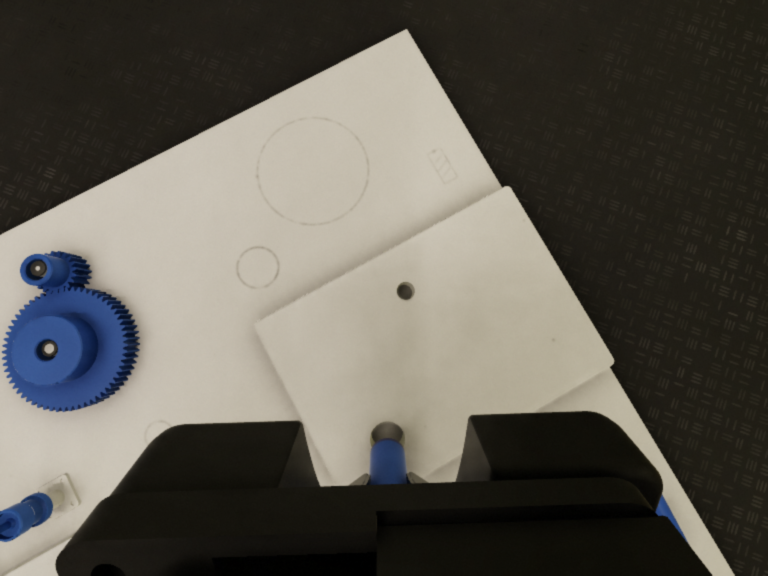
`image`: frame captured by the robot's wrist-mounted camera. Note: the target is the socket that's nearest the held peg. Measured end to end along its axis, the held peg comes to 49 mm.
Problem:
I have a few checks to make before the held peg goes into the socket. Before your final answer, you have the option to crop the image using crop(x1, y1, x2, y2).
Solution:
crop(350, 400, 470, 520)
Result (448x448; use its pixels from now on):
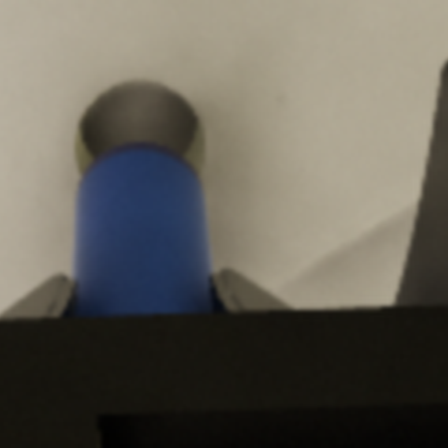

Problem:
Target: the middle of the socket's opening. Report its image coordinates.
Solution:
(140, 147)

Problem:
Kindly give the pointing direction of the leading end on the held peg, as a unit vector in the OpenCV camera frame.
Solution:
[0.00, -0.14, 0.99]

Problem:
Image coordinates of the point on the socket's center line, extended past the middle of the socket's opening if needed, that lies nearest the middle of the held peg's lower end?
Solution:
(141, 170)

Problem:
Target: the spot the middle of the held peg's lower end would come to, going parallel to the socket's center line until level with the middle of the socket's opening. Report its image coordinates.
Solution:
(138, 175)

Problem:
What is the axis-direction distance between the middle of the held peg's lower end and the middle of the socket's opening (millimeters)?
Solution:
9.0

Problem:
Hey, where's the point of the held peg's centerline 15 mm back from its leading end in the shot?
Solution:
(141, 279)

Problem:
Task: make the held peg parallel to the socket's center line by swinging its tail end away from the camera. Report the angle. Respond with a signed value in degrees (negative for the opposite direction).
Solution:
-13

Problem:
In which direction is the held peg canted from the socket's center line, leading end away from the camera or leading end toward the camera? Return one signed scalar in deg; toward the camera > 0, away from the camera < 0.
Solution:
13

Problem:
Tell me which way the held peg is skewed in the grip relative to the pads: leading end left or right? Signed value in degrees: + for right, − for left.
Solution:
0

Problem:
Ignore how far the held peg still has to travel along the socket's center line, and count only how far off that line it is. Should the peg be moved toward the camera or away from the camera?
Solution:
toward the camera

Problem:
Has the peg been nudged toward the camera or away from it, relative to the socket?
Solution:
Away from it

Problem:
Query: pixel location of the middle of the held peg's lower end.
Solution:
(140, 200)

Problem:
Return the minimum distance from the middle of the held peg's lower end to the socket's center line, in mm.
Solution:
3.6
